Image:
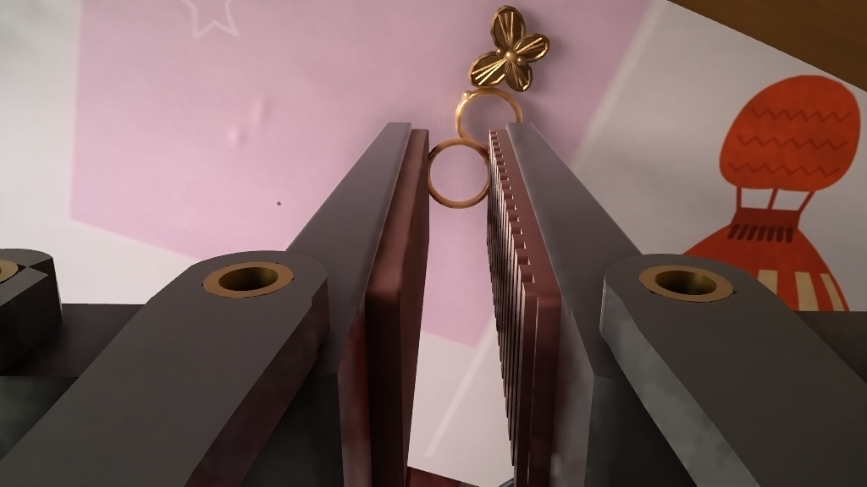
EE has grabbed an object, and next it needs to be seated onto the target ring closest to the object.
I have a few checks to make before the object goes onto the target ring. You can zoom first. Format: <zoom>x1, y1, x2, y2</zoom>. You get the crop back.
<zoom>350, 20, 560, 230</zoom>
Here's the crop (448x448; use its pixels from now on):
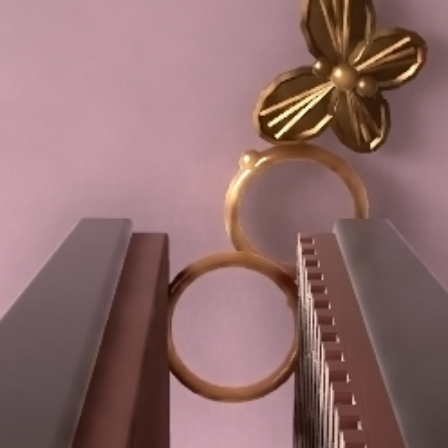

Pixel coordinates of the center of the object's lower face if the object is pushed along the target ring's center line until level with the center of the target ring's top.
(243, 267)

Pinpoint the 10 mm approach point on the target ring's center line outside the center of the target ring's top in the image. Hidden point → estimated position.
(289, 263)

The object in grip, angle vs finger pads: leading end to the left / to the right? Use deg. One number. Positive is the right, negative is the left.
0

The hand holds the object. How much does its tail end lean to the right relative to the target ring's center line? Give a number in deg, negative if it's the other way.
2

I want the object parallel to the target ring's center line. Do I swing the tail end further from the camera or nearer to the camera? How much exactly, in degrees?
further, 16 degrees

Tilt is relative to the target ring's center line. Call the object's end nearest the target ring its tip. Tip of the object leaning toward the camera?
No

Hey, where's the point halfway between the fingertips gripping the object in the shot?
(231, 361)

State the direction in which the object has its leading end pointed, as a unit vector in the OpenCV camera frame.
[0.03, -0.30, 0.95]

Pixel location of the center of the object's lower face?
(236, 323)

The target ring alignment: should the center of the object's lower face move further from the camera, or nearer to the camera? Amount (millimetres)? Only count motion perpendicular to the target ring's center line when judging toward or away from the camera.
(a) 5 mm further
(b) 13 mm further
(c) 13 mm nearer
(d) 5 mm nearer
d

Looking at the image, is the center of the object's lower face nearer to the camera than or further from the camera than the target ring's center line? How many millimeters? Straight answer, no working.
further, 5 mm

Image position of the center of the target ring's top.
(292, 215)

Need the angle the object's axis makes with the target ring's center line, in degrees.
16 degrees
